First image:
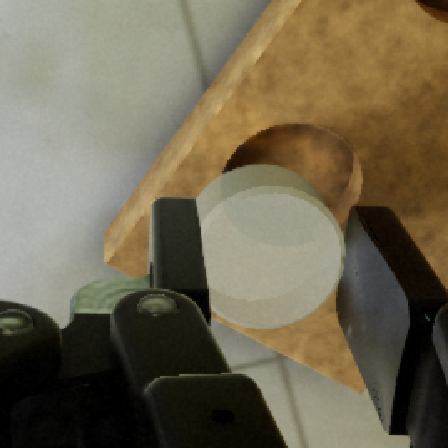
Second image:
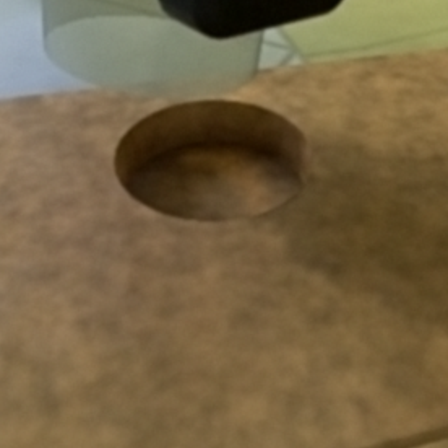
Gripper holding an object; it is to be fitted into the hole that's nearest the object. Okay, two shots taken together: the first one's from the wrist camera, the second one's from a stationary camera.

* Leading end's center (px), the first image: (257, 234)
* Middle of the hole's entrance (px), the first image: (290, 186)
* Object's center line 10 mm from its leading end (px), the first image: (265, 254)
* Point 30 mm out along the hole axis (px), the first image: (318, 275)
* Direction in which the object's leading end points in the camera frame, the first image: [0.00, -0.33, 0.94]
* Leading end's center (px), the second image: (154, 52)
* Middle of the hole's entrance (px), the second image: (213, 153)
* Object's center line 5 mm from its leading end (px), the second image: (156, 12)
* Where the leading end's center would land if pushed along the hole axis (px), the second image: (162, 136)
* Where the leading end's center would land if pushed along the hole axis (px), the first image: (248, 198)
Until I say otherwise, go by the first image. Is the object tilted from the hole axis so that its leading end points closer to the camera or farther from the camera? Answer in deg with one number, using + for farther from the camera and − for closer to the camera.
10
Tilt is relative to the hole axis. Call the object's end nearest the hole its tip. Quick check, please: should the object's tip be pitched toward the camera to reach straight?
Yes
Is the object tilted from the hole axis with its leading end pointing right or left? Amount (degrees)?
4 degrees left
